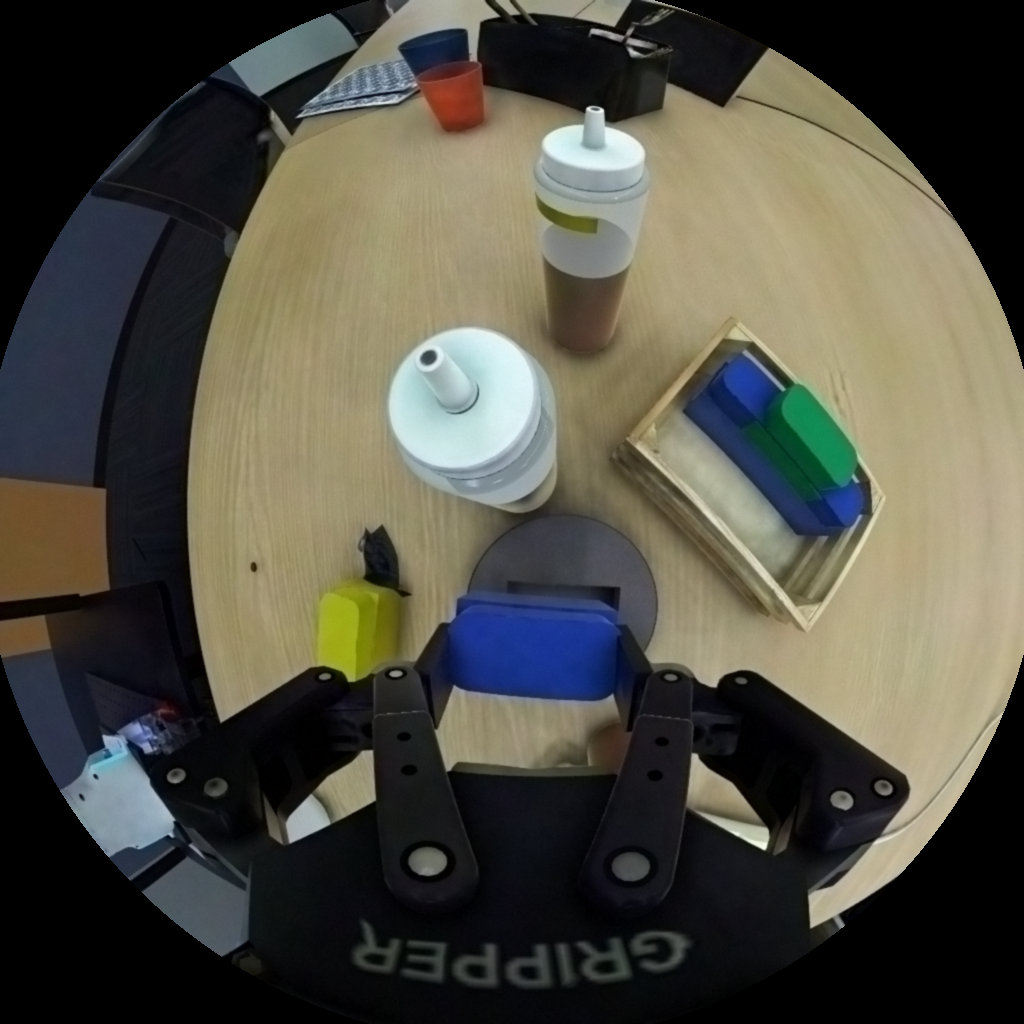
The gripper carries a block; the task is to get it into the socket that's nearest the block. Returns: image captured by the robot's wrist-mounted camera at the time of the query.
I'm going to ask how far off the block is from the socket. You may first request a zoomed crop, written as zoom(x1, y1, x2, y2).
zoom(350, 460, 670, 780)
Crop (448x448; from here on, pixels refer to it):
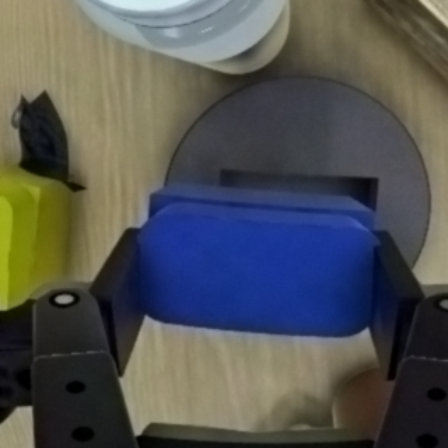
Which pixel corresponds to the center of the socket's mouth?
[296, 213]
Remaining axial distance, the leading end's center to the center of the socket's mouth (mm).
Can't tell exactly when looking along the axis: probably 12 to 34 mm. A look from the side would help.
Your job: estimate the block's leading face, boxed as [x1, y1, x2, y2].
[164, 181, 351, 281]
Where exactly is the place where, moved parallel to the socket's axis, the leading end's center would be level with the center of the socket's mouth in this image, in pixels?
[262, 213]
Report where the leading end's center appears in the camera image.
[257, 233]
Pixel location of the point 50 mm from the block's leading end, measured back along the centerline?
[258, 270]
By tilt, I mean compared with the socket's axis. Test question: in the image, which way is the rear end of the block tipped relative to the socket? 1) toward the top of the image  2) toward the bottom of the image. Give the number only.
1
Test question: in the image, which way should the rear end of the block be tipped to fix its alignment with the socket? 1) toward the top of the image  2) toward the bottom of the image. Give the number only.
2
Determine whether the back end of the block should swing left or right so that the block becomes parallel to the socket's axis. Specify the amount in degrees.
left, 4 degrees
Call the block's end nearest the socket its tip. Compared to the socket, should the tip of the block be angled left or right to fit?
Right.
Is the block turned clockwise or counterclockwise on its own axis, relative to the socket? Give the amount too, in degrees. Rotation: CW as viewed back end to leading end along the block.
clockwise, 1 degree
